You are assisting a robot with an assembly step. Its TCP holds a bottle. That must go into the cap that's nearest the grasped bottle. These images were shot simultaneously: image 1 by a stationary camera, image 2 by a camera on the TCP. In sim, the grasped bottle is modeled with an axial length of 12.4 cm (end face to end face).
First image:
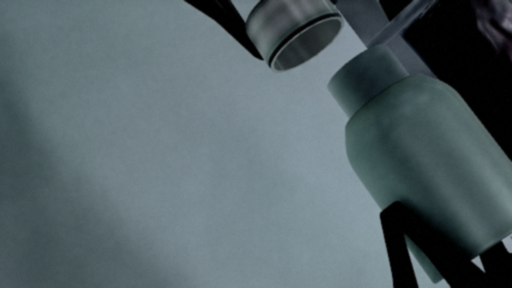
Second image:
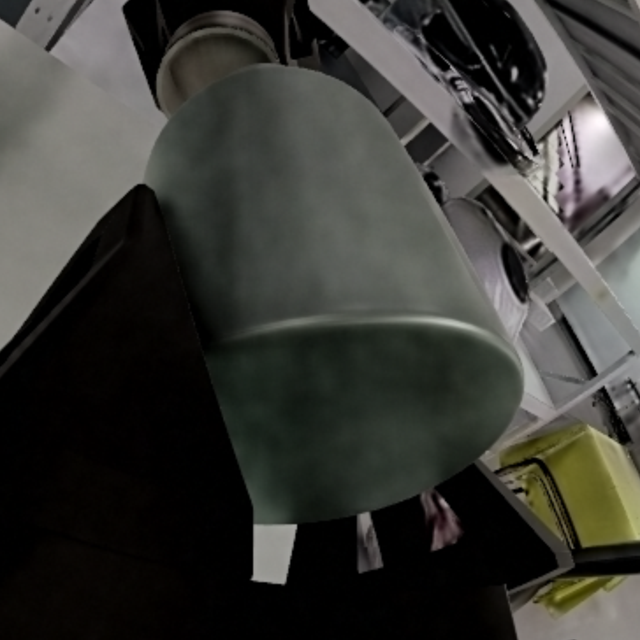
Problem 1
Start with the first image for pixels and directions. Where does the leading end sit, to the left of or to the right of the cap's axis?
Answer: right
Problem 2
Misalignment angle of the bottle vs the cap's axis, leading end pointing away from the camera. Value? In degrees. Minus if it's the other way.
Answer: 0
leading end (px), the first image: [357, 67]
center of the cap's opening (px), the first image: [307, 45]
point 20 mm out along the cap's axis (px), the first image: [326, 72]
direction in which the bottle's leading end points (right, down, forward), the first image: [-0.54, -0.80, 0.27]
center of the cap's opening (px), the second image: [219, 88]
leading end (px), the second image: [264, 119]
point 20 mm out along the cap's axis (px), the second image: [218, 109]
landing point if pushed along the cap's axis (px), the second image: [260, 88]
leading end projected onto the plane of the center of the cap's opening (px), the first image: [331, 30]
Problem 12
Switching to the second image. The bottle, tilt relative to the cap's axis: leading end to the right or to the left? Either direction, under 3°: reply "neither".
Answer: neither
